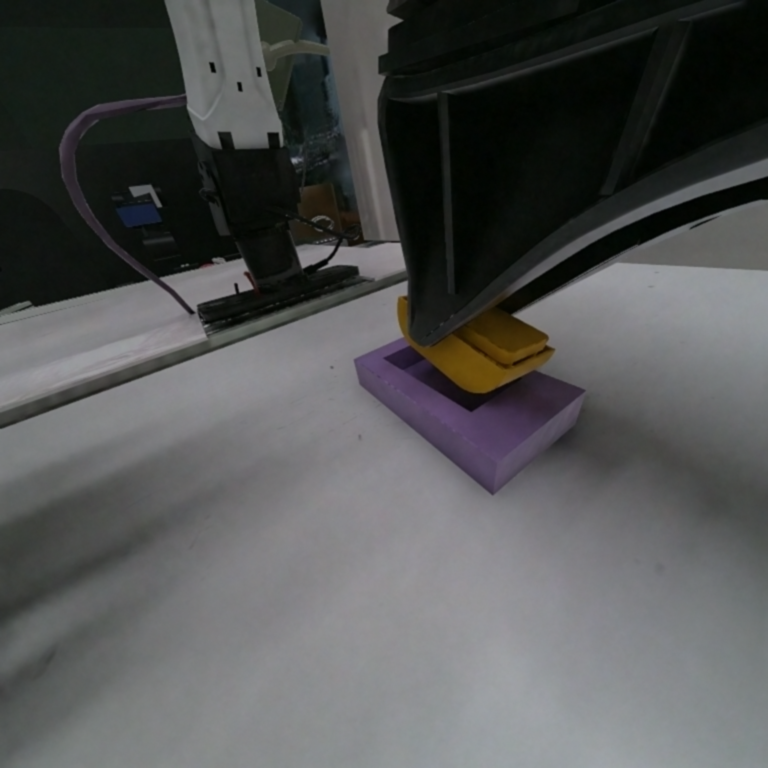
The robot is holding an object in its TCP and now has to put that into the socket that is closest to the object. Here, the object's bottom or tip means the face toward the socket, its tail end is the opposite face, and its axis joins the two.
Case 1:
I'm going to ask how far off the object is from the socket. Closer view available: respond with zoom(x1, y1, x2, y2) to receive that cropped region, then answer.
zoom(290, 160, 640, 510)
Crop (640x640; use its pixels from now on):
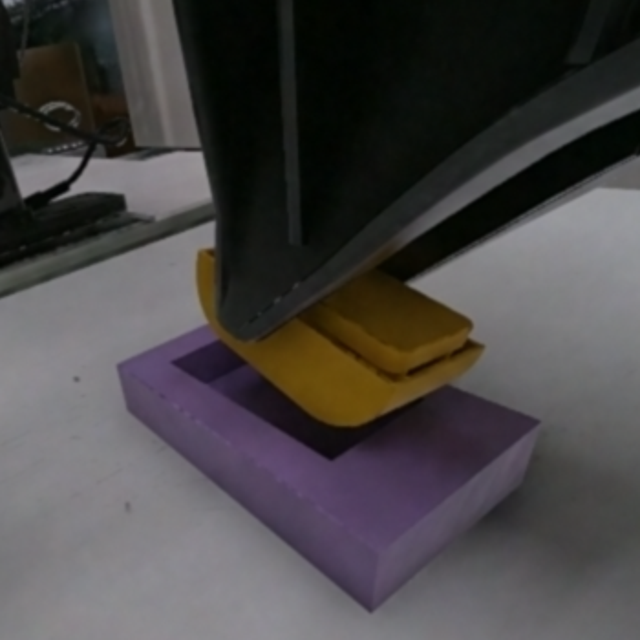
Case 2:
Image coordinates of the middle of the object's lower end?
[306, 358]
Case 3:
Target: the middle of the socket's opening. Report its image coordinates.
[281, 378]
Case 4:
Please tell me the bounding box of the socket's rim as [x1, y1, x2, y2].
[168, 324, 425, 461]
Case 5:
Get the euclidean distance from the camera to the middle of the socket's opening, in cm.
14.2 cm
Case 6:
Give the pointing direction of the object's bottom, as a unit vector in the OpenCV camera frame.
[-0.10, 0.75, 0.66]
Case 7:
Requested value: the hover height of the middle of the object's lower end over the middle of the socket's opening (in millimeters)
7.5
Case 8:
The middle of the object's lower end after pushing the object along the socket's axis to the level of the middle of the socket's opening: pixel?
[306, 382]
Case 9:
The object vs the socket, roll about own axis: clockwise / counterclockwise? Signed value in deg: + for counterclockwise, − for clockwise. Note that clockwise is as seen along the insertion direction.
-1
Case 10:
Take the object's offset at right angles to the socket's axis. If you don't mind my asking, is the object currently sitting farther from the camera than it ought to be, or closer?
closer
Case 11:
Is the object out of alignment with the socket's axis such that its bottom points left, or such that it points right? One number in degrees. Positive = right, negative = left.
-15
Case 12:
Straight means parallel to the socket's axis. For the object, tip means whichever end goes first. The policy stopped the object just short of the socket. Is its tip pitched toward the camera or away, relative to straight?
Its tip is pitched away from the camera.
